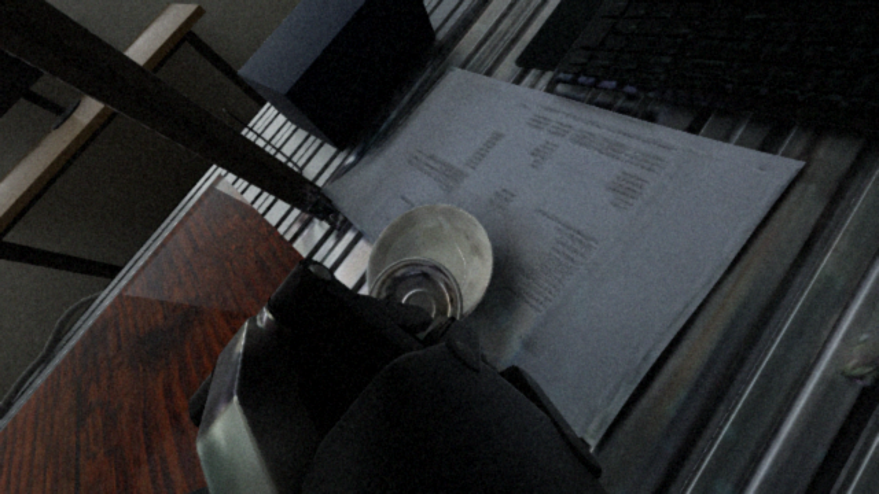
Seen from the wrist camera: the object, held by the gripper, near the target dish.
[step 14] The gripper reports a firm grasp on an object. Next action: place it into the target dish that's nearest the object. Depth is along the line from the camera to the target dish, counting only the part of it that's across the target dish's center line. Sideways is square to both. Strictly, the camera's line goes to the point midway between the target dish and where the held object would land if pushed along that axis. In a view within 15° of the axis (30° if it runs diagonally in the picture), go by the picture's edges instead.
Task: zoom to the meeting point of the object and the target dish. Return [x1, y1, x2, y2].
[160, 44, 610, 494]
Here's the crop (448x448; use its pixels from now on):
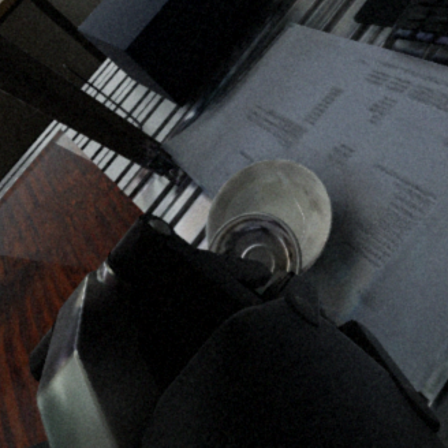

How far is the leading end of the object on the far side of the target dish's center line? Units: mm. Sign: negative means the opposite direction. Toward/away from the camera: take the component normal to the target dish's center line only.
-17.7
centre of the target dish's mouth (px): [263, 217]
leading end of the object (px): [258, 264]
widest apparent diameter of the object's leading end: 72 px
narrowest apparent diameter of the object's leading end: 65 px
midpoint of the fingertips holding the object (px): [285, 290]
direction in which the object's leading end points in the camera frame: [0.29, 0.32, 0.90]
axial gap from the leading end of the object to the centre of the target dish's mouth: 4.2 mm
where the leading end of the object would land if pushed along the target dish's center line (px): [261, 265]
